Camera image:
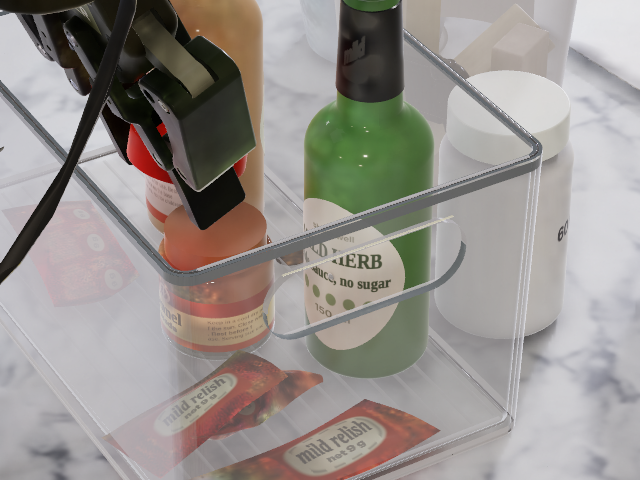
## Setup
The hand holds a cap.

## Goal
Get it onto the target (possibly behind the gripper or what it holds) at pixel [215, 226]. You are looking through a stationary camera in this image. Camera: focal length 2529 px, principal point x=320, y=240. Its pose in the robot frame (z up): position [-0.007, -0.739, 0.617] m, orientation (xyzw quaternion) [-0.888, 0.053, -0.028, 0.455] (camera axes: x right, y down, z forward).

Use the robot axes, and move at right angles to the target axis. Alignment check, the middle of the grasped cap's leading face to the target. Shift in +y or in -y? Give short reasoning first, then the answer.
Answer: Move right ≈ 10.0 mm, along [1.00, -0.06, 0.00]
Move away from the camera ≈ 12.0 mm, along [0.06, 1.00, 0.00]
y: 10.0 × -0.06 + 12.0 × 1.0 = 11.4 mm
Answer: +y

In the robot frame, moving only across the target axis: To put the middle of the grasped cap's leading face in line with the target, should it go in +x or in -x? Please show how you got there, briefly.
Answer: Move right ≈ 10.0 mm, along [1.00, -0.06, 0.00]
Move away from the camera ≈ 12.0 mm, along [0.06, 1.00, 0.00]
x: 10.0 × 1.0 + 12.0 × 0.06 = 10.7 mm
Answer: +x

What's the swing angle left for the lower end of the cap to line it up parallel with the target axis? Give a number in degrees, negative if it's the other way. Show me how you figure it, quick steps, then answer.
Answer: Lower end at x=186, y=158
10 mm back along its center line: x=189, y=134
If it were straight, that would be at x=185, y=135
The difference has a component of 4.3 px right
At about 2.72 px/mm, that's 4.3 / 2.72 = 1.6 mm
Its rear end leans asin(1.6 / 10) = 9° that way, so its lower end points left
Answer: -9

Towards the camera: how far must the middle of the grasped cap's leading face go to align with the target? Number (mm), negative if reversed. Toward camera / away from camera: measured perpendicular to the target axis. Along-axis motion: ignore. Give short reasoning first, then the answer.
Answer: Lower end at x=186, y=158, target at x=215, y=226
Gap along the axis ≈ 39.9 mm
Pushed straight on, it lands at x=189, y=245
Its miss has a component of 18.4 px towards the camera
Scale that way ≈ 1.53 px/mm
Offset = 18.4 / 1.53 = 12.0 mm
Answer: -12.0

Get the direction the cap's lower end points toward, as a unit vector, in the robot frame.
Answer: [-0.17, -0.10, -0.98]

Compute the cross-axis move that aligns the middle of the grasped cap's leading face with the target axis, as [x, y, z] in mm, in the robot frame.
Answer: [10.8, 11.4, 0.0]

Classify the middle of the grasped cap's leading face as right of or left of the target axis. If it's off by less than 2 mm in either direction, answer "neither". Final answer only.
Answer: Left

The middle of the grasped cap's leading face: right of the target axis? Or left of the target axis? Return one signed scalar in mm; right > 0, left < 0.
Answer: -10.0

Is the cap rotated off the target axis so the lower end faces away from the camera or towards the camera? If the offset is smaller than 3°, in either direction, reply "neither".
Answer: Towards

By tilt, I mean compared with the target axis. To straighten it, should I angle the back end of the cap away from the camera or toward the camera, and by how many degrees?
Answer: Toward the camera, 6 degrees

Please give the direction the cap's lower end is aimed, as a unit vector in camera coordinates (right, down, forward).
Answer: [-0.15, 0.86, 0.48]

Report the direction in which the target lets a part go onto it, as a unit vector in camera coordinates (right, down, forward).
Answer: [0.00, 0.81, 0.58]
